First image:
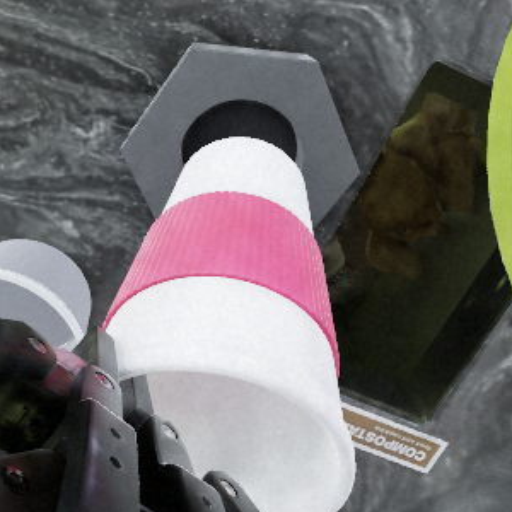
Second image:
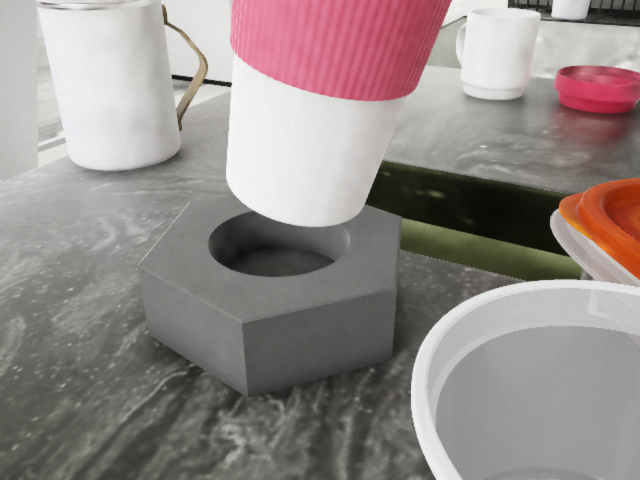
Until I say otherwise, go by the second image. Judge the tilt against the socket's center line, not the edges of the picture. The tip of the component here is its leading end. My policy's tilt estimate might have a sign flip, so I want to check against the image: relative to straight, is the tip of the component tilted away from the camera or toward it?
The tip is tilted away from the camera.

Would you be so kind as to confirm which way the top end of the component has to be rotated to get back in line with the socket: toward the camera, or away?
Away

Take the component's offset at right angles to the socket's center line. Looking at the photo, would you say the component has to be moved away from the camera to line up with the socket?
Yes

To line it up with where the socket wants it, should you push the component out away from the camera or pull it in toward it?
Push out

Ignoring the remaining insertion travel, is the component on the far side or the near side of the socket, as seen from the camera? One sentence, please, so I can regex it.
It is on the near side.

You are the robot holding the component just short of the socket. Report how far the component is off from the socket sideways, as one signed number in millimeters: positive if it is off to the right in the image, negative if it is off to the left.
+9.2 mm

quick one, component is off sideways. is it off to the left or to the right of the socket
to the right

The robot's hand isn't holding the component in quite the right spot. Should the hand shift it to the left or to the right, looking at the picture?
It should shift it to the left.

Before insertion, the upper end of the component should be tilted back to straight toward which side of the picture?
Left
